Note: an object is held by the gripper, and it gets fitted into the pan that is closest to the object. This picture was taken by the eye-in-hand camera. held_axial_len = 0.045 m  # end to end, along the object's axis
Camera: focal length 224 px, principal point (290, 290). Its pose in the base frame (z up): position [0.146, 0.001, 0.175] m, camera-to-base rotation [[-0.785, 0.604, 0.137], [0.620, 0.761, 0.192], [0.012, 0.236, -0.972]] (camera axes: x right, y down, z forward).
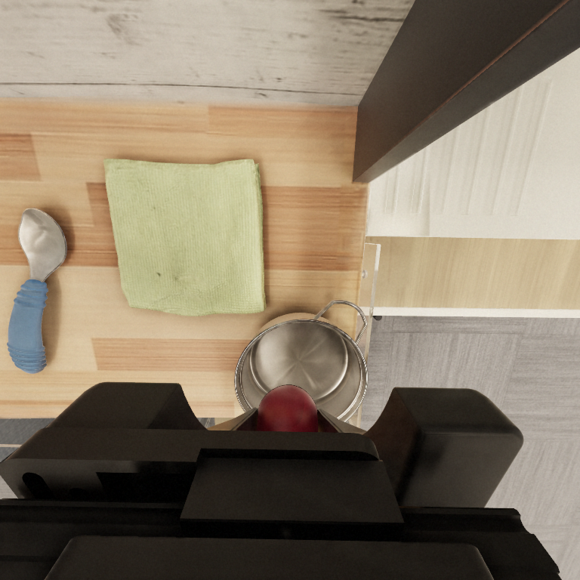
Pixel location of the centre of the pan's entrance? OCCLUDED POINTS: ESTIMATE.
(301, 383)

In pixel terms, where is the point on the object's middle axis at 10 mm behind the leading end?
(287, 423)

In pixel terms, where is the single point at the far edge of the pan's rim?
(303, 436)

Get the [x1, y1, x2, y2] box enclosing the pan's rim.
[236, 321, 365, 436]

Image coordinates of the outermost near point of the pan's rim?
(299, 321)

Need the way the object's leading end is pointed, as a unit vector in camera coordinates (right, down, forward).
[0.00, -0.01, 1.00]

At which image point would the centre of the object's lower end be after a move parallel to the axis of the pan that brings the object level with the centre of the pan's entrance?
(287, 402)

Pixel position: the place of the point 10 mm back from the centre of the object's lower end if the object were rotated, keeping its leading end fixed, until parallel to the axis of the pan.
(287, 426)

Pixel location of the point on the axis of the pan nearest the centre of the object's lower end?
(302, 394)

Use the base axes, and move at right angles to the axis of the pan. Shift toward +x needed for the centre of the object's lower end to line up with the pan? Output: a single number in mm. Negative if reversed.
-18.5

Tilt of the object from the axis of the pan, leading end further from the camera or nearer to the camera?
Further

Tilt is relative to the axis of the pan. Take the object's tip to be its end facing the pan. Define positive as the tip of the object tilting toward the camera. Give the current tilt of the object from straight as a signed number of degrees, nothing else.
-13

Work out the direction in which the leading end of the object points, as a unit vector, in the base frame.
[0.13, 0.19, -0.97]

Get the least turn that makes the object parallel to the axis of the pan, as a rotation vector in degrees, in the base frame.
[-11, 8, 0]

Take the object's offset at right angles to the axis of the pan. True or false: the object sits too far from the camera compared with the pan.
True

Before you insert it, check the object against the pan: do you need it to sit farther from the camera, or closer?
Closer
